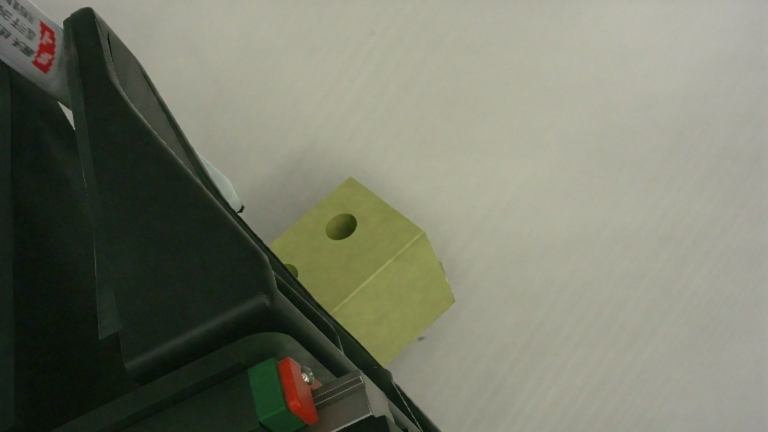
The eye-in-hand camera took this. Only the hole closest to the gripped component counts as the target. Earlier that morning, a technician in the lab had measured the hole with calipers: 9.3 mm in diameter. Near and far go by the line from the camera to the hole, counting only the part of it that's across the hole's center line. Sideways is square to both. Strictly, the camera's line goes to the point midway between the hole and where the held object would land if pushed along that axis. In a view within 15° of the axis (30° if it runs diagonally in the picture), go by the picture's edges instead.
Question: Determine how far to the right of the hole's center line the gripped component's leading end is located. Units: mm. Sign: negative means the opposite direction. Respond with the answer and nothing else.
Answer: 0.7
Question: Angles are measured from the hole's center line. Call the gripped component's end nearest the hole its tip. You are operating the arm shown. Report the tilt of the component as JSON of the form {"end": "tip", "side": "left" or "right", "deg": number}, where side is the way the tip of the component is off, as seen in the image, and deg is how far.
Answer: {"end": "tip", "side": "right", "deg": 9.9}
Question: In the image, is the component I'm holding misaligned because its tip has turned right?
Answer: Yes
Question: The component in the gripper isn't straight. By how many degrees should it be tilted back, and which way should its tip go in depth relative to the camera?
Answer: 14.1°, tip toward the camera
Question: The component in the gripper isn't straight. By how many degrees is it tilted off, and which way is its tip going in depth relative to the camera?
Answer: 14.1°, tip away from the camera
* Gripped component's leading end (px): (241, 210)
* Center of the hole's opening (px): (282, 277)
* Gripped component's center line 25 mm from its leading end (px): (192, 171)
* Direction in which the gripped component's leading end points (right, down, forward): [0.30, 0.35, 0.89]
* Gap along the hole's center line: 29.2 mm
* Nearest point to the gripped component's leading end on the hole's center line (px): (238, 212)
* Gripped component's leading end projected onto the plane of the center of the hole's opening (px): (284, 276)
